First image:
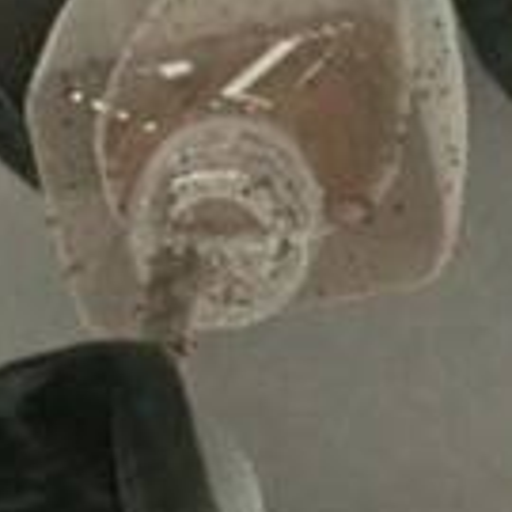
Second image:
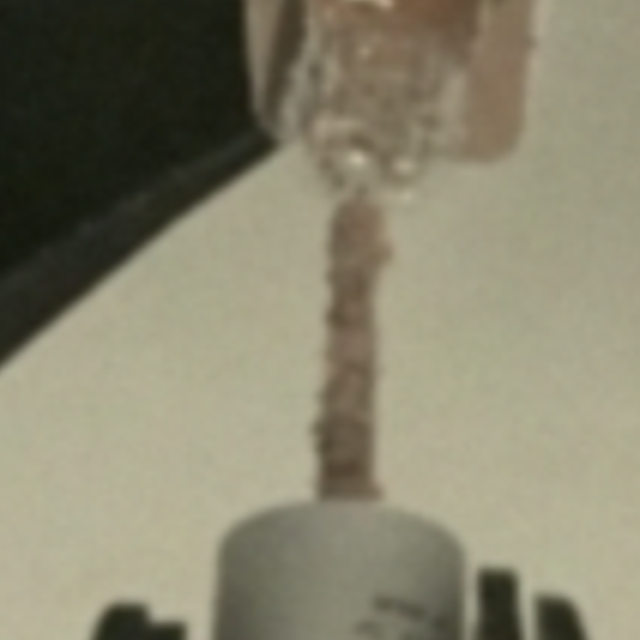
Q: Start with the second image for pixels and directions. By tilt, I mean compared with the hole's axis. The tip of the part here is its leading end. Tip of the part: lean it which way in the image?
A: Right

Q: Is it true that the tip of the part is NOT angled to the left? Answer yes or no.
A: no

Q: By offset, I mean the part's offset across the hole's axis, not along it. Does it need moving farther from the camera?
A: No.

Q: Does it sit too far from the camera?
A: Yes.
